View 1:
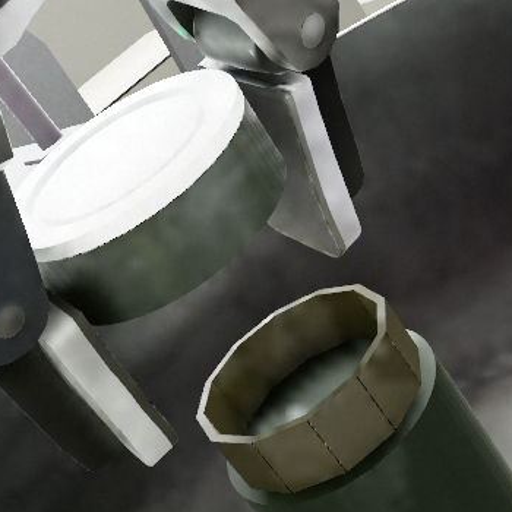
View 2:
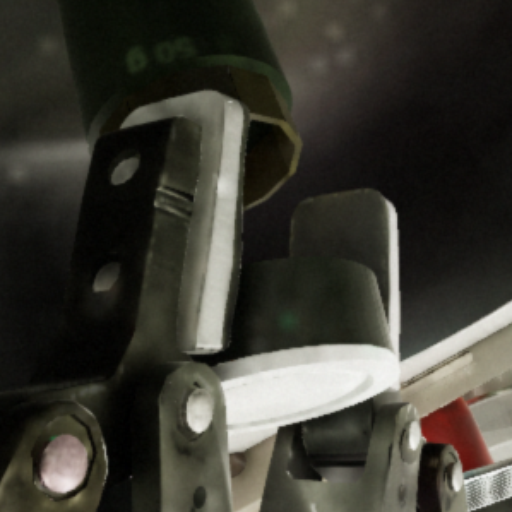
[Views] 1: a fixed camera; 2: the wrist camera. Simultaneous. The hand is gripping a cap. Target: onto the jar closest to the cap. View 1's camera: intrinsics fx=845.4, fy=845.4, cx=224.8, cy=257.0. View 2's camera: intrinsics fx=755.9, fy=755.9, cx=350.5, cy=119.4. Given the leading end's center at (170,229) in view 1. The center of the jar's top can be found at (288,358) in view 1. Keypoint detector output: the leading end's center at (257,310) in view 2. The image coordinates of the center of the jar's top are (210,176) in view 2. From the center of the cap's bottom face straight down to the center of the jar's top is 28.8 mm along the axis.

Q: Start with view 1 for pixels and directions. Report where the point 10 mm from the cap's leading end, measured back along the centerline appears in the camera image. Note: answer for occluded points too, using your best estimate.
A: (133,178)
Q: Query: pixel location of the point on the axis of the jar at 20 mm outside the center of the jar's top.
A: (217,266)
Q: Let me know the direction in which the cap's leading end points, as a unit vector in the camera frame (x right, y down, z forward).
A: [0.52, 0.72, 0.47]
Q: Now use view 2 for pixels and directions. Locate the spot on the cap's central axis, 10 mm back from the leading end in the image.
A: (268,371)
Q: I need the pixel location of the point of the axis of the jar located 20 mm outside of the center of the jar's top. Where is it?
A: (240,270)
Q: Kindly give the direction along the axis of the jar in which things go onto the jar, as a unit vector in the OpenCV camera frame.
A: [-0.35, -0.76, 0.54]
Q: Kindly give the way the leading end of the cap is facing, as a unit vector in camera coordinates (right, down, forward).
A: [-0.23, -0.82, 0.52]
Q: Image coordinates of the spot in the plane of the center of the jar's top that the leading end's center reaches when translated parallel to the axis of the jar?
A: (211,168)
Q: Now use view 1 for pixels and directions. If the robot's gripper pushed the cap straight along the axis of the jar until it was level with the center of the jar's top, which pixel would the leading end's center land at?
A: (275,364)
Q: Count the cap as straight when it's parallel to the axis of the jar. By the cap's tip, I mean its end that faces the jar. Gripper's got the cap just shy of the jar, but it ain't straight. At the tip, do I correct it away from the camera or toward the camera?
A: Toward
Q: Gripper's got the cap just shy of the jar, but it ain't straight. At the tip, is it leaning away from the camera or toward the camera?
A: Away
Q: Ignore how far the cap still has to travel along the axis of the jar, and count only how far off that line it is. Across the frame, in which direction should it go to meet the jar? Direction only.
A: right
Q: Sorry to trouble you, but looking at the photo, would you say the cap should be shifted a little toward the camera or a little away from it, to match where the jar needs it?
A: toward
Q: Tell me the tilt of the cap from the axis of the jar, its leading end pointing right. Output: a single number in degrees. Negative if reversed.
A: -1.2
